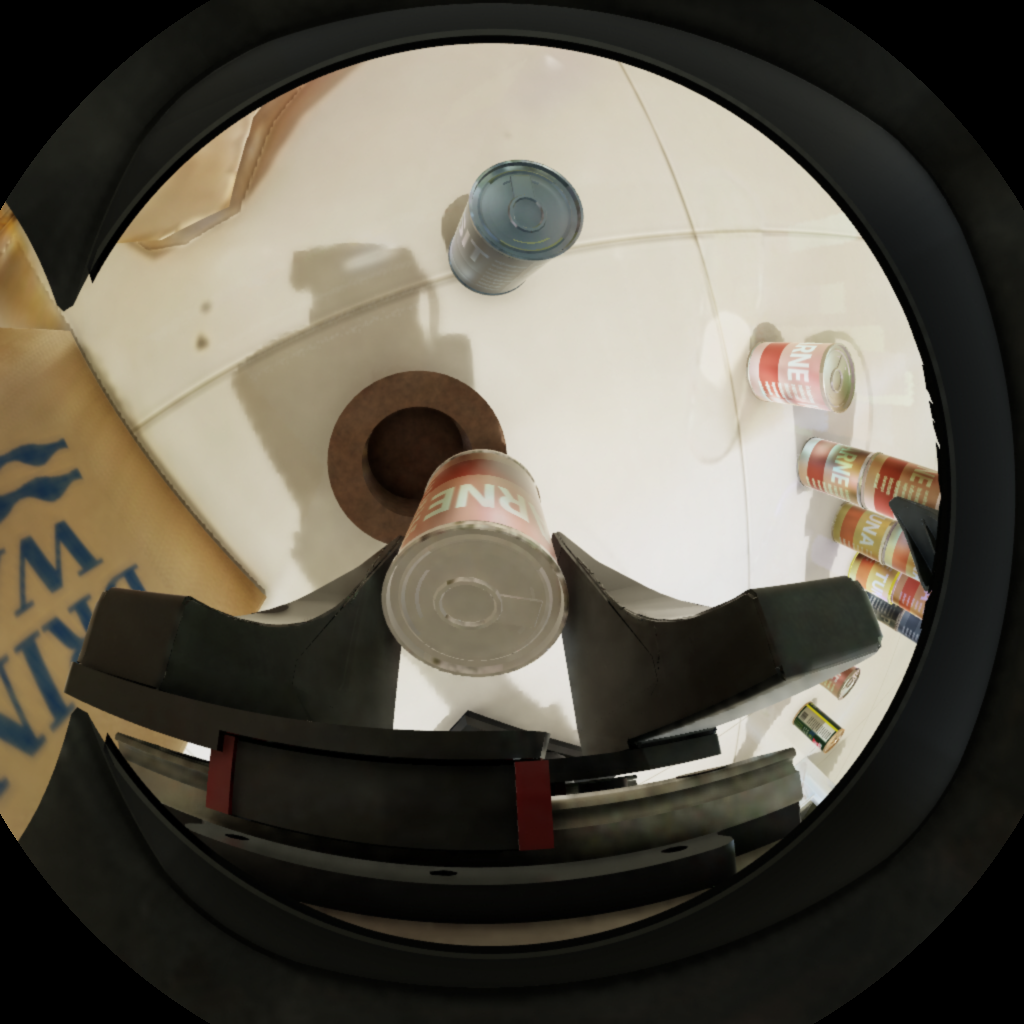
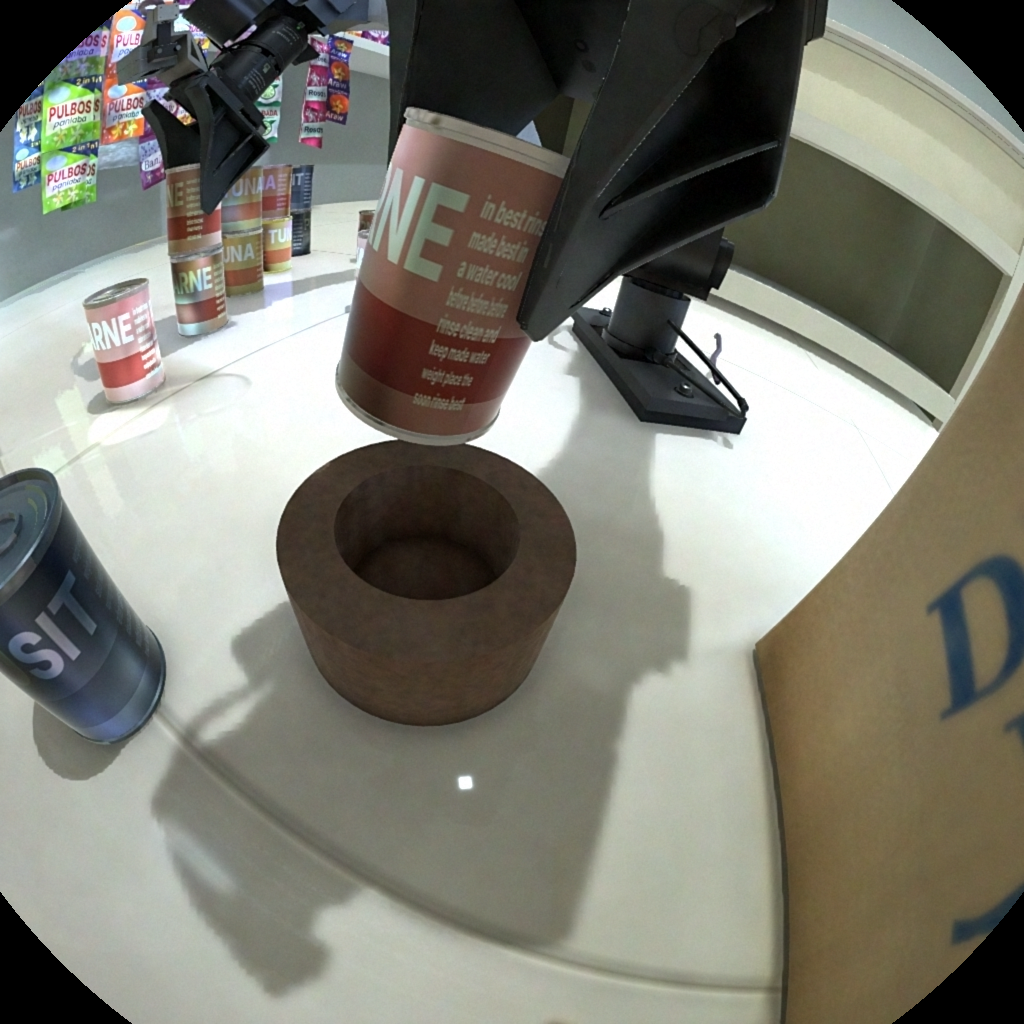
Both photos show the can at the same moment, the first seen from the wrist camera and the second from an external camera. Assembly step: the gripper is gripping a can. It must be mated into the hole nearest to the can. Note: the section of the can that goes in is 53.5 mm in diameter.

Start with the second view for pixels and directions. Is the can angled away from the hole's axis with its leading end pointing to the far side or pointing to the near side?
far side
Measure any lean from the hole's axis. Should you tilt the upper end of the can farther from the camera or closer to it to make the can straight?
farther
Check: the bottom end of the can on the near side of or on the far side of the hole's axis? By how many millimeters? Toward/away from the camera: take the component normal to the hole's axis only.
far side, 30.8 mm
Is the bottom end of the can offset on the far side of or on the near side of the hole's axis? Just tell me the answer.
far side
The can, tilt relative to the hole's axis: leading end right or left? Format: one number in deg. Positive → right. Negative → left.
-11
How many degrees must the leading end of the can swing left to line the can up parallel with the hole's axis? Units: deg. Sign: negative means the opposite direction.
-11
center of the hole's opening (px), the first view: (418, 463)
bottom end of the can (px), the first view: (481, 506)
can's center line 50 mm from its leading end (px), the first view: (478, 559)
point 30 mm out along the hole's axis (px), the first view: (420, 476)
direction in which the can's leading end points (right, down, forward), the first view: [-0.04, -0.38, 0.92]
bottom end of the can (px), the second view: (418, 388)
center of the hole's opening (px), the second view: (427, 522)
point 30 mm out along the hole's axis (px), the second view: (433, 440)
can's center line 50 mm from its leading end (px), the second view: (470, 240)
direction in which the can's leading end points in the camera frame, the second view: [-0.37, 0.62, 0.69]
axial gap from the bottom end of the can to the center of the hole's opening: 28.8 mm
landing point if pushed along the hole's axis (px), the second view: (414, 460)
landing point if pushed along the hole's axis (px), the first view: (471, 490)
